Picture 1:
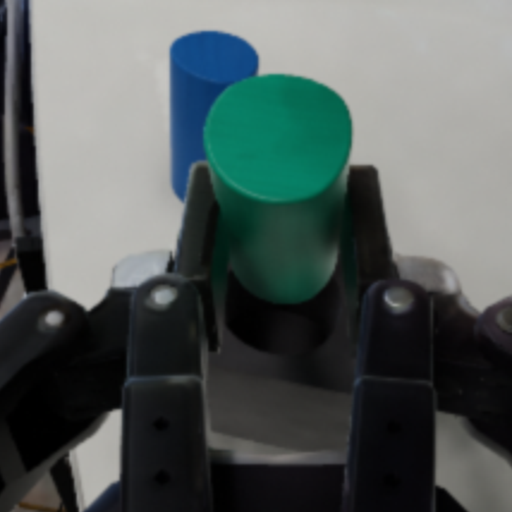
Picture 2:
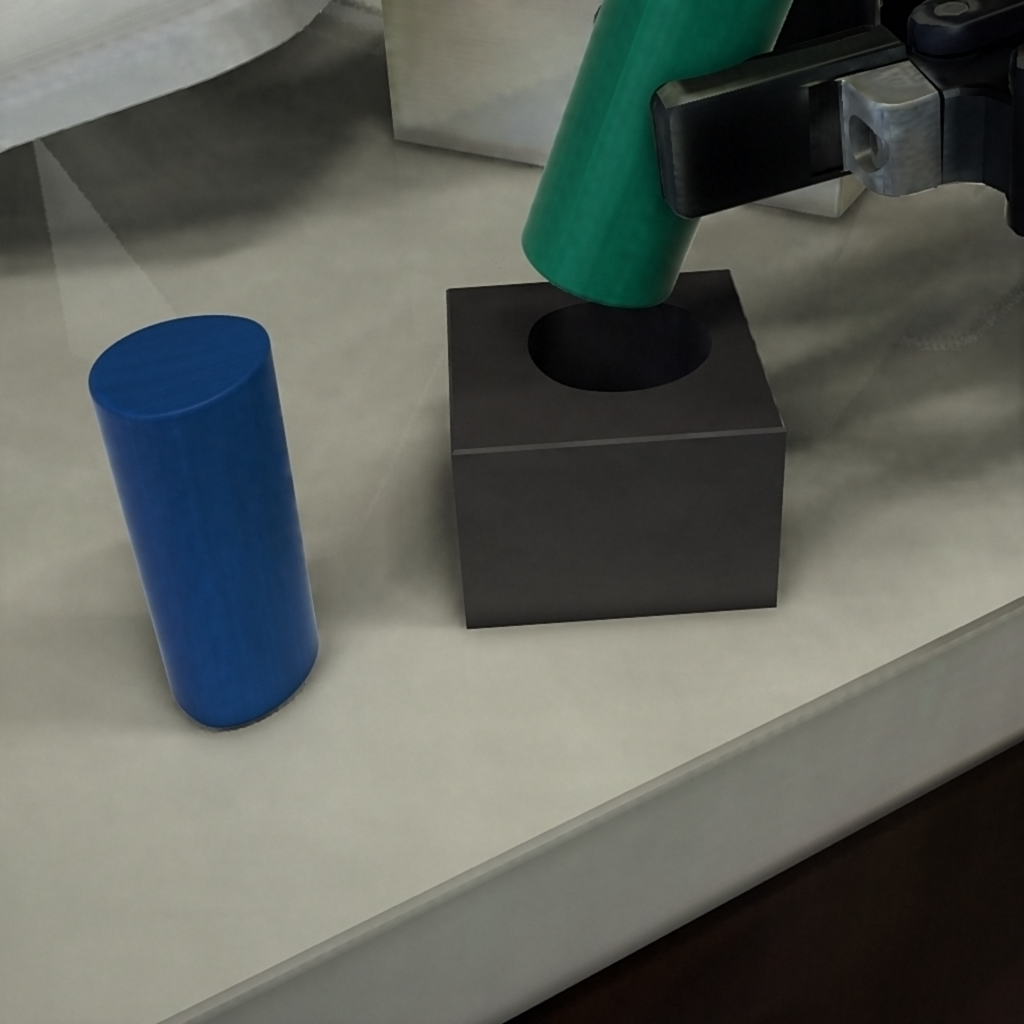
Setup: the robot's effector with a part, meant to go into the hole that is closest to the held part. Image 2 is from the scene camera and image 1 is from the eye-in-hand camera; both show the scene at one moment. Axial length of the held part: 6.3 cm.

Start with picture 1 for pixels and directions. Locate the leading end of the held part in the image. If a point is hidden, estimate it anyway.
(284, 252)

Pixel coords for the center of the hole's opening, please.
(281, 302)

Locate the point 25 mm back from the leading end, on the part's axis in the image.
(282, 213)

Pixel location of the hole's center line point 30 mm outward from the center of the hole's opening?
(290, 227)

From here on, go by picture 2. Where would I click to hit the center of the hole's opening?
(617, 342)

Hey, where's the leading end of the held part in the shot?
(594, 266)

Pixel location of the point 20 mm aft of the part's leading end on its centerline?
(634, 160)

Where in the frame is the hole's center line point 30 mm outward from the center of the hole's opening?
(615, 183)

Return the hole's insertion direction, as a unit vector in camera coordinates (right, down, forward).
[0.05, 0.81, 0.58]

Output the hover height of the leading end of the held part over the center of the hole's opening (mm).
15.8

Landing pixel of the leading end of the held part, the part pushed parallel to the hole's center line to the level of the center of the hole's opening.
(596, 347)

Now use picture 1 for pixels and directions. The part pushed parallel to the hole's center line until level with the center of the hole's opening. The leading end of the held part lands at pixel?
(279, 289)

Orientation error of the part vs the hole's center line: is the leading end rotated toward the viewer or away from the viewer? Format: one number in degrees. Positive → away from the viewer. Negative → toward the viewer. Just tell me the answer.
20

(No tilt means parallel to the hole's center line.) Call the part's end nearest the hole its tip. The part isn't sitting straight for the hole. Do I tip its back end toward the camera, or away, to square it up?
Away

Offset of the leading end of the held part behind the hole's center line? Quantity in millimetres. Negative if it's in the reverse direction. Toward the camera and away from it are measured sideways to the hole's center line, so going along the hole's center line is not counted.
4.0

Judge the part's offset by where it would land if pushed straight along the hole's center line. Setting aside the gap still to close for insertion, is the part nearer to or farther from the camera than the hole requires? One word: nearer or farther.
farther

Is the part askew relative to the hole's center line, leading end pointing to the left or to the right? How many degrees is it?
3° right

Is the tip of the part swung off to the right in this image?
Yes.

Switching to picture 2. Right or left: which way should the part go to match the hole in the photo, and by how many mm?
Right, 3.8 mm
